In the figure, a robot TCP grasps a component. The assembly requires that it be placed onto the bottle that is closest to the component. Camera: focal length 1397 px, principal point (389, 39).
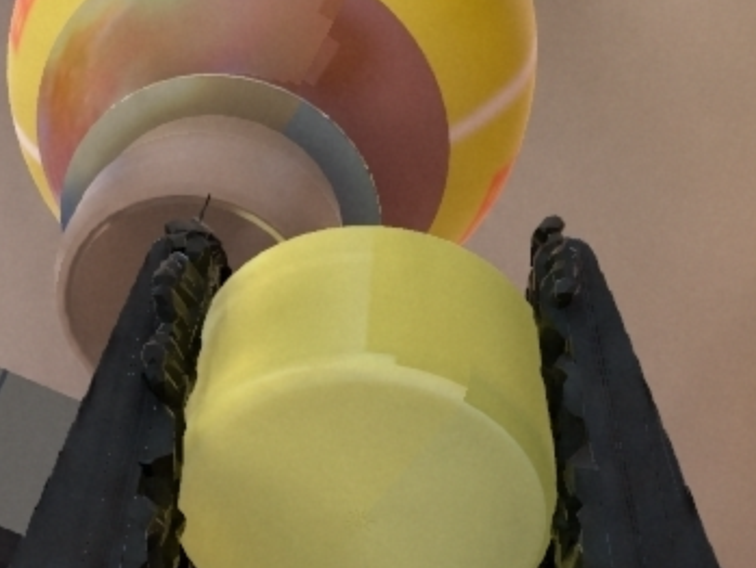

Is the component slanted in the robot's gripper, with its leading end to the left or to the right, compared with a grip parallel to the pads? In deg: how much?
right, 2°
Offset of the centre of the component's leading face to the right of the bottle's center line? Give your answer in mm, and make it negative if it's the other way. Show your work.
Leading end at (372, 369), bottle at (191, 310)
Gap along the axis ≈ 7.1 mm
Pushed straight on, it lands at (376, 324)
Its miss has a component of 183.9 px to the right
Scale that way ≈ 11.0 px/mm
Offset = 183.9 / 11.0 = 16.7 mm
Answer: +16.7
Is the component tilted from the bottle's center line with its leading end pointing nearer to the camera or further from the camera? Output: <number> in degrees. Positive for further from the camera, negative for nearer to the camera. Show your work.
Leading end at (372, 369)
10 mm back along its center line: (365, 453)
If it were straight, that would be at (364, 442)
The difference has a component of 11.6 px further from the camera
At about 10.44 px/mm, that's 11.6 / 10.44 = 1.1 mm
Its back end leans asin(1.1 / 10) = 6° that way, so its leading end points nearer to the camera
Answer: -6
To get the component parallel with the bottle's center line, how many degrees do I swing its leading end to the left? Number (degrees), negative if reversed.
-2
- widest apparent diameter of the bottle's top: 276 px
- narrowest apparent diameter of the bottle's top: 234 px
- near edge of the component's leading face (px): (410, 226)
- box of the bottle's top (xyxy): [55, 188, 327, 424]
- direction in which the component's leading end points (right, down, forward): [0.04, -0.46, 0.89]
